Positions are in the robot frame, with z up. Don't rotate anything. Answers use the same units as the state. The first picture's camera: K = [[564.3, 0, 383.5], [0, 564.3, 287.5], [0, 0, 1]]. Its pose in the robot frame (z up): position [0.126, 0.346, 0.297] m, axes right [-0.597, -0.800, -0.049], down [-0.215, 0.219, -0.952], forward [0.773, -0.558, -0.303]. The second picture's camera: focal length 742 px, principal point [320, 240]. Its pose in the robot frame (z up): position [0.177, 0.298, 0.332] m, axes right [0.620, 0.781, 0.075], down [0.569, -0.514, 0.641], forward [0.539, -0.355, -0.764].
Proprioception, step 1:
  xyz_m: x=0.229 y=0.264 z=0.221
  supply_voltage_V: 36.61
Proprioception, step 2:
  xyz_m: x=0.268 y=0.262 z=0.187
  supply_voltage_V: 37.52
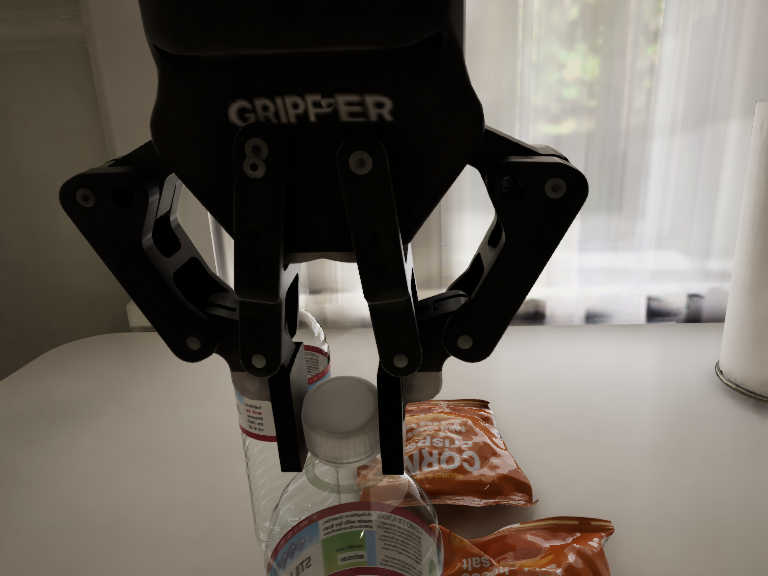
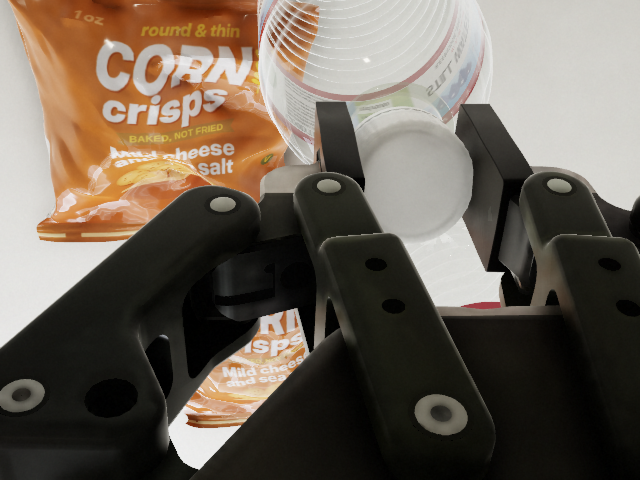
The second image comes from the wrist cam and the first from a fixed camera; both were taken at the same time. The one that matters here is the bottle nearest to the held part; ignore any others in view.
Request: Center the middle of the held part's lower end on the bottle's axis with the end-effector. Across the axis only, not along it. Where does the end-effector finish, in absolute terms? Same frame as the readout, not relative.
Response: x=0.268 y=0.262 z=0.187

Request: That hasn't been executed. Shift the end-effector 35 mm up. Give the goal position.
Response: x=0.268 y=0.262 z=0.222

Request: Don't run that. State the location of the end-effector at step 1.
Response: x=0.229 y=0.264 z=0.221
